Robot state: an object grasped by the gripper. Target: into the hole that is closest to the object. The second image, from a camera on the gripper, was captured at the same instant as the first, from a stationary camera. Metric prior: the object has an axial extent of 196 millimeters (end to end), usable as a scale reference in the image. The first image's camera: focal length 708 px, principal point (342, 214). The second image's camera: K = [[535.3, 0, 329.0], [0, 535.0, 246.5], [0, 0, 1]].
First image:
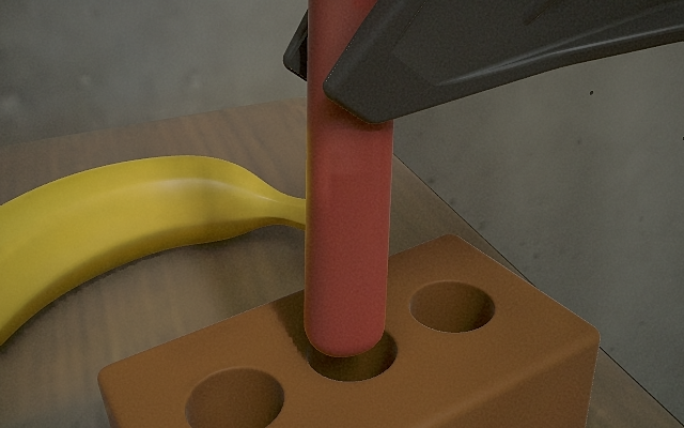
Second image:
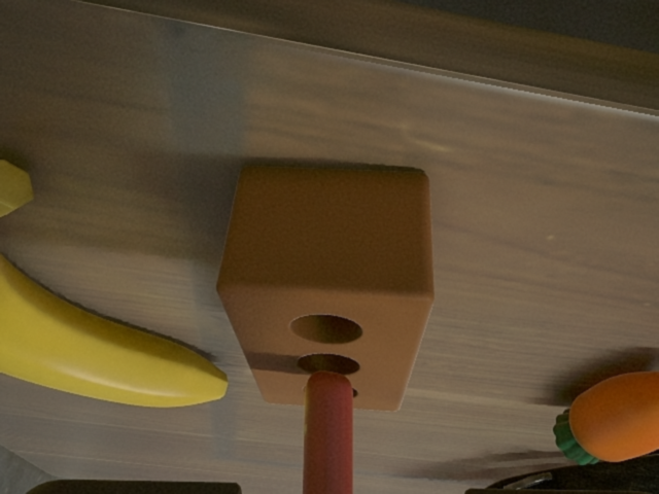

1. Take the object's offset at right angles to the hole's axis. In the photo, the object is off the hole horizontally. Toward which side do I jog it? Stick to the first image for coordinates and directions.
The right side

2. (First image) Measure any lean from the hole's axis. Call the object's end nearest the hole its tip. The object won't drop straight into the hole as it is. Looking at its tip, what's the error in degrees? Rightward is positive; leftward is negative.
-2.5°

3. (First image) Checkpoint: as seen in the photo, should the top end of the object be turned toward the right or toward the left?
left

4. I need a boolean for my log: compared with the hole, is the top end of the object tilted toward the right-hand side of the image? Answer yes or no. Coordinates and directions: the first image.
yes

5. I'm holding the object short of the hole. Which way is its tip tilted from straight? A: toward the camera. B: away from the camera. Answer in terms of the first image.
A

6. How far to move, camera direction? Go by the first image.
1.4 mm away from the camera.

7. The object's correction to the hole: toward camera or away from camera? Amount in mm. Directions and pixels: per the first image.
Away from camera, 1.4 mm.
